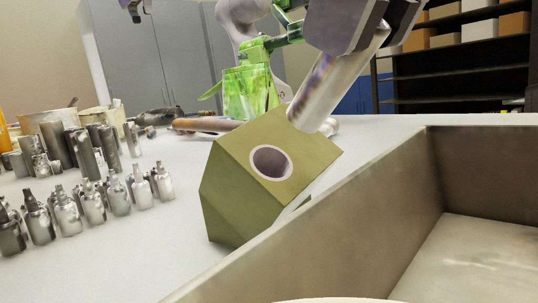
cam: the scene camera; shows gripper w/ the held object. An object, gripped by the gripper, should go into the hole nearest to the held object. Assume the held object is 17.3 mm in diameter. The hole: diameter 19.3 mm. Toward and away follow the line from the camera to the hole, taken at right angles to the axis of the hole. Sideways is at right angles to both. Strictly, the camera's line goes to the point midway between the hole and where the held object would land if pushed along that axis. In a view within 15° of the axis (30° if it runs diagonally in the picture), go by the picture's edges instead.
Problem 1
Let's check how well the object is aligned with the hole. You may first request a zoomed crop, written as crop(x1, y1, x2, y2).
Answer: crop(220, 20, 400, 200)
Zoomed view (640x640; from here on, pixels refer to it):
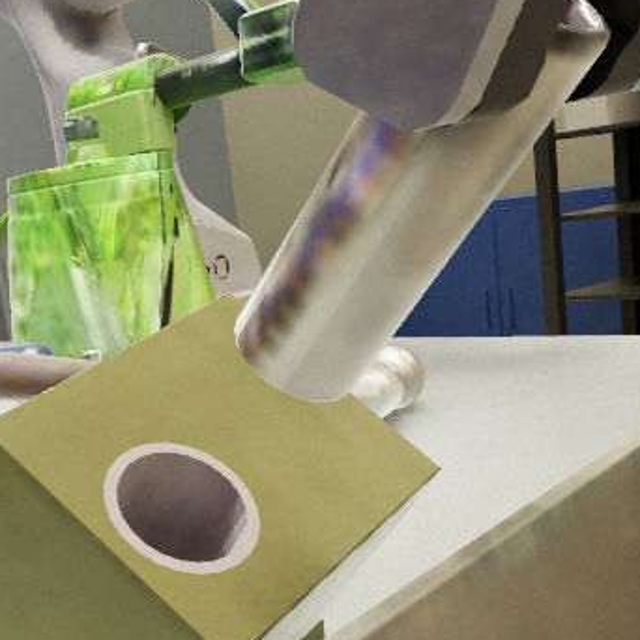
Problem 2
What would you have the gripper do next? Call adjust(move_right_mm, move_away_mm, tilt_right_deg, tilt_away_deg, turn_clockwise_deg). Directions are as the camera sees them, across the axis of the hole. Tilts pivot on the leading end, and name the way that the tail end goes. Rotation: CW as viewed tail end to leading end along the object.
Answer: adjust(-3.0, -7.7, -3, -3, 0)
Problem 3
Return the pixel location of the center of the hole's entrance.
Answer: (183,505)
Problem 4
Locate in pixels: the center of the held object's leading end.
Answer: (293,355)
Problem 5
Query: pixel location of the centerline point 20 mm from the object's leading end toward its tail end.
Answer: (375,231)
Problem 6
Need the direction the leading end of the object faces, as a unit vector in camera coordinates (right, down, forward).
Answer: [-0.39, 0.64, 0.67]
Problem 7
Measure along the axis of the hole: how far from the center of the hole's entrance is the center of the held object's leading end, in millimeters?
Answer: 25.7 mm
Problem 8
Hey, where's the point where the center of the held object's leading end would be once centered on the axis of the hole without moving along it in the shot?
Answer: (254,376)
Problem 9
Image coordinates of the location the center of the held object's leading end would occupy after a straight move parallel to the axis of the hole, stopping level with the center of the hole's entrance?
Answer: (220,482)
